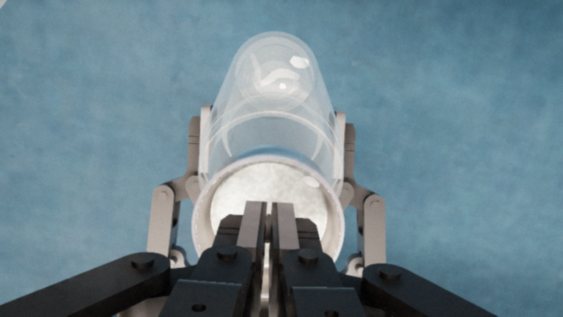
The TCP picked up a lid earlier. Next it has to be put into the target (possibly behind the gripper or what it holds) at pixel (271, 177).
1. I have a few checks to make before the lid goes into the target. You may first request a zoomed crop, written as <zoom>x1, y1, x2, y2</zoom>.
<zoom>170, 40, 400, 270</zoom>
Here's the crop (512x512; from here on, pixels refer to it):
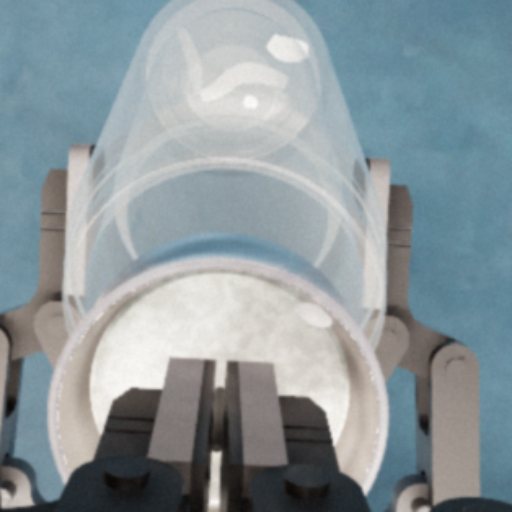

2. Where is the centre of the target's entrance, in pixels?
(224, 305)

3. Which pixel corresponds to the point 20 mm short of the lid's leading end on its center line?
(218, 418)

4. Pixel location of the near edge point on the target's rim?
(229, 168)

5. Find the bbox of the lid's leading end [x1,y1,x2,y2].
[79, 232, 362, 497]

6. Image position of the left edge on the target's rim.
(80, 299)

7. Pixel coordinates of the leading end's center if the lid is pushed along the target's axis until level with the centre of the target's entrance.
(223, 303)

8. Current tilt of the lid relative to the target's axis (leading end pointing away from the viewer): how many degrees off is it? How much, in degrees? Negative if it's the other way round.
+8

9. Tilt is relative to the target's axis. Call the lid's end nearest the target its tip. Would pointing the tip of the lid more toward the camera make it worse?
No
